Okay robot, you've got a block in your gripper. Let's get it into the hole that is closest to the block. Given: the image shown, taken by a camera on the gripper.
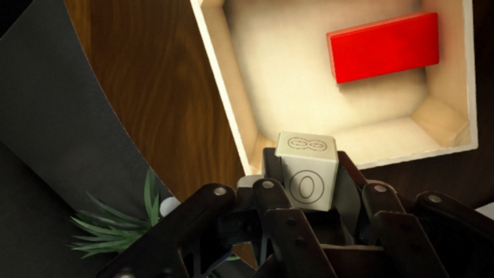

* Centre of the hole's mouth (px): (312, 228)
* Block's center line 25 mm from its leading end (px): (306, 152)
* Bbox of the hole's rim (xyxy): [282, 209, 347, 250]
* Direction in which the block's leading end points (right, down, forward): [-0.05, 0.90, 0.43]
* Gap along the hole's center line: 23.8 mm
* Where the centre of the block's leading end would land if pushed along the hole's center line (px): (306, 228)
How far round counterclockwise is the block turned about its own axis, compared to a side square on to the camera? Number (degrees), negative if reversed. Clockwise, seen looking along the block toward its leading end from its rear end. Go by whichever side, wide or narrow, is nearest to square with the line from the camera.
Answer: 4
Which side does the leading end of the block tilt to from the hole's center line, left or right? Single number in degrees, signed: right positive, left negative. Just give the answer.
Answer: -15
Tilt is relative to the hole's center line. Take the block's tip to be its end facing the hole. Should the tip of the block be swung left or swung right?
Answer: It should be swung right.
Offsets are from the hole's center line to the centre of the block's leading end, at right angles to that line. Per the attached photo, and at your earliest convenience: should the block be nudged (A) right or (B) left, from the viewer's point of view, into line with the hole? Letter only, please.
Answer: A
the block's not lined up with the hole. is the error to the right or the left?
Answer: to the left
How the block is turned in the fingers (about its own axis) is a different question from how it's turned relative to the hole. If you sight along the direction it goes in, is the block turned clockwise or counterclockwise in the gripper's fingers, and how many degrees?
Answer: Clockwise, 10 degrees
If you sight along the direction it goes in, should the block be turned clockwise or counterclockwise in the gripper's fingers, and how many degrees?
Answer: Counterclockwise, 10 degrees
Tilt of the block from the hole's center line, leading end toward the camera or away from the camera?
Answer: Away
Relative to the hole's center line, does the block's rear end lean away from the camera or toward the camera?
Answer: Toward
